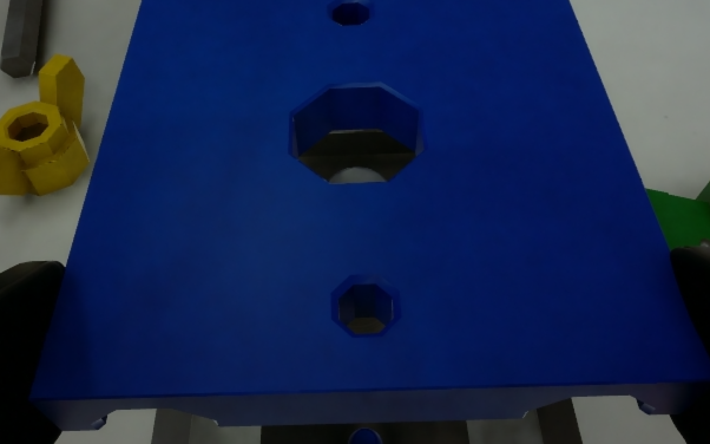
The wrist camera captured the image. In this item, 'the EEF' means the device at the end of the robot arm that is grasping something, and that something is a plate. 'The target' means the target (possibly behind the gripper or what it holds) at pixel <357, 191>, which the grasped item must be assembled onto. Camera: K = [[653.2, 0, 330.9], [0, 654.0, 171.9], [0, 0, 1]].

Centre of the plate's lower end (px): [357, 175]
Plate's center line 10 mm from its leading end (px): [357, 138]
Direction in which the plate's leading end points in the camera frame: [0.04, 0.63, 0.77]
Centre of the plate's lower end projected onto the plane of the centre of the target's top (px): [357, 182]
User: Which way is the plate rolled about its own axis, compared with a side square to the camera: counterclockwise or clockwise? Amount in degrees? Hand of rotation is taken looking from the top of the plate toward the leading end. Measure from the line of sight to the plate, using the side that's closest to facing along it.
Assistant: Counterclockwise, 1°
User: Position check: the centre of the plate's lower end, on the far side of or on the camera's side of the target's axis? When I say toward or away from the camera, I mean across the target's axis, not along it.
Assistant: Far side
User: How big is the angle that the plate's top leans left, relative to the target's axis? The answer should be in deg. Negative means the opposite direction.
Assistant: 0
